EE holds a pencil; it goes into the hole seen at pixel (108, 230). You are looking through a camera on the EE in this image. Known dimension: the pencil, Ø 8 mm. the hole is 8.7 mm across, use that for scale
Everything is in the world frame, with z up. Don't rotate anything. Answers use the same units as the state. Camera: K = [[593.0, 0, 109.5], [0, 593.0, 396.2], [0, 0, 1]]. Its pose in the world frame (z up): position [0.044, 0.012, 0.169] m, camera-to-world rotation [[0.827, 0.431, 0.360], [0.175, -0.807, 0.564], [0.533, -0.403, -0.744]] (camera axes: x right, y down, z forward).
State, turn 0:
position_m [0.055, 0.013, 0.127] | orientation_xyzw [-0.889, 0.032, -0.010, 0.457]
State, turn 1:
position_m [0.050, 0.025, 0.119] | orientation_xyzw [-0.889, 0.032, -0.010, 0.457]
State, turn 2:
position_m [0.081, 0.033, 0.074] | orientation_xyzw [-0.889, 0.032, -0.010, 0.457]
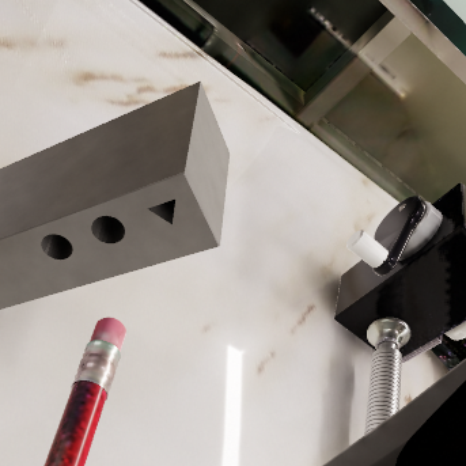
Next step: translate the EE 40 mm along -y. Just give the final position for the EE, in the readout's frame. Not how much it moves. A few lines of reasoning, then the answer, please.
Now at [0.081, 0.033, 0.074]
Move by [0.000, -0.040, 0.000]
x: 0.081 + 0.000 = 0.081
y: 0.033 - 0.040 = -0.007
z: 0.074 + 0.000 = 0.074
Answer: [0.081, -0.007, 0.074]

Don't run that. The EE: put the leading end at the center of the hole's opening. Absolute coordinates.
[0.075, 0.064, 0.072]

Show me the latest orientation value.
[-0.889, 0.032, -0.010, 0.457]
